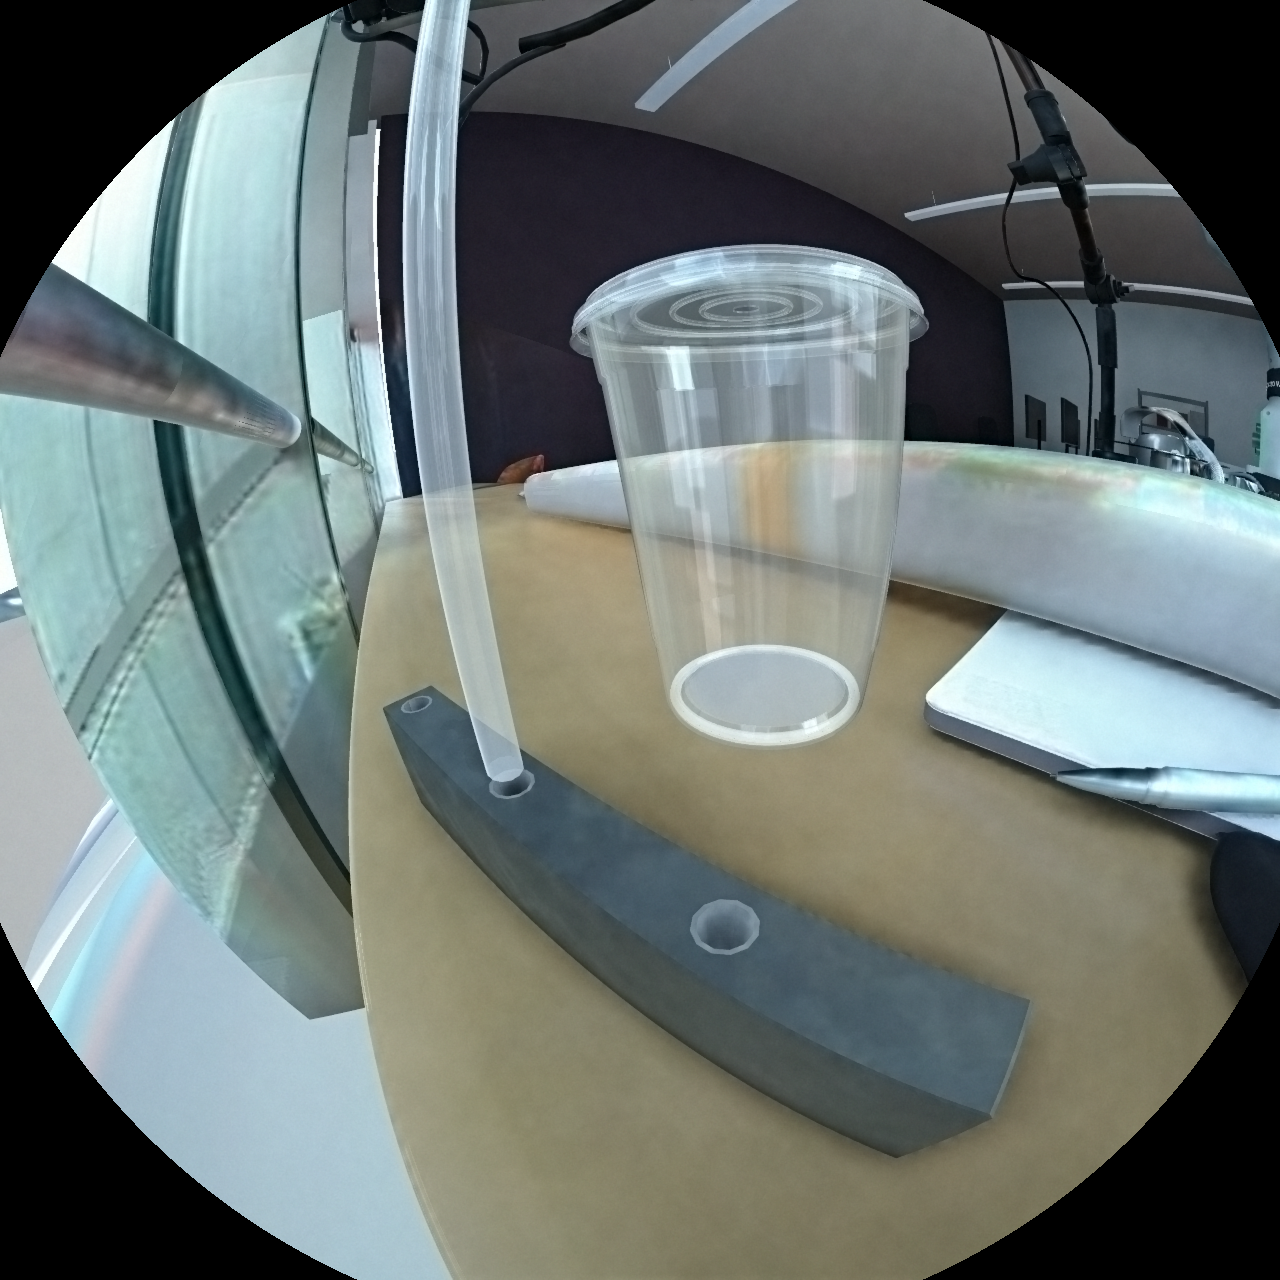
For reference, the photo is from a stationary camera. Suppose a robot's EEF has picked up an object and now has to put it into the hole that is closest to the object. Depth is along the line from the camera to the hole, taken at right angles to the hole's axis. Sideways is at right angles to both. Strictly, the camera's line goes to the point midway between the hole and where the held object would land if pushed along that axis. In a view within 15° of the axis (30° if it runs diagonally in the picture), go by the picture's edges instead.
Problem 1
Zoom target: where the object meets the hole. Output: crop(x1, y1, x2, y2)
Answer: crop(360, 600, 640, 880)
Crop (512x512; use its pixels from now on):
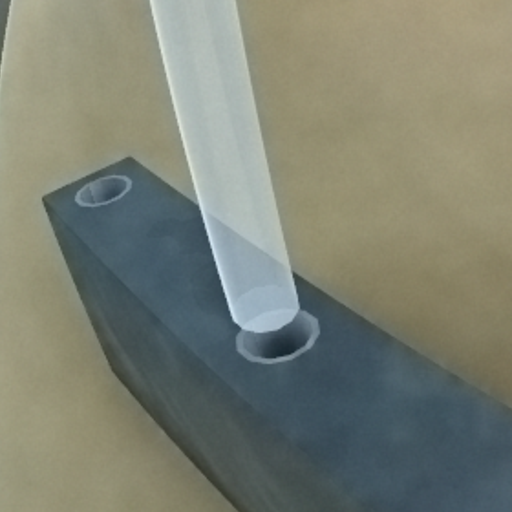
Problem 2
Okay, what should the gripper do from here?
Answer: Swing the object's upper end 7° away from the camera, pivoting on its lower end. Shift the object 3.5 mm away from the camera. Then slide it straight in.
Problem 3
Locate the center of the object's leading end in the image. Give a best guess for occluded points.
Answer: [265, 308]
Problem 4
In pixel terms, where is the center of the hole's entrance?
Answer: [277, 335]
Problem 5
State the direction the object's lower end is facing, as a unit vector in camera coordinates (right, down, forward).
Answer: [0.03, 0.88, 0.48]
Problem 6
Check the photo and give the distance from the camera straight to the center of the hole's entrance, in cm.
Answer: 8.3 cm
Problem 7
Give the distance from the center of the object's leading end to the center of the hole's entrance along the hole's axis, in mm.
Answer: 5.8 mm
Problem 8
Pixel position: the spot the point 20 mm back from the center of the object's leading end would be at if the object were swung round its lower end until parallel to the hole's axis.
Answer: [205, 95]
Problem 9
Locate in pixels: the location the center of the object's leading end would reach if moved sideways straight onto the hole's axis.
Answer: [262, 285]
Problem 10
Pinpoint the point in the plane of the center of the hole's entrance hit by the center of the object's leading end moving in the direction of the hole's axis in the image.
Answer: [281, 358]
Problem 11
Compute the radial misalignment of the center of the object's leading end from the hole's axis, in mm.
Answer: 3.5 mm
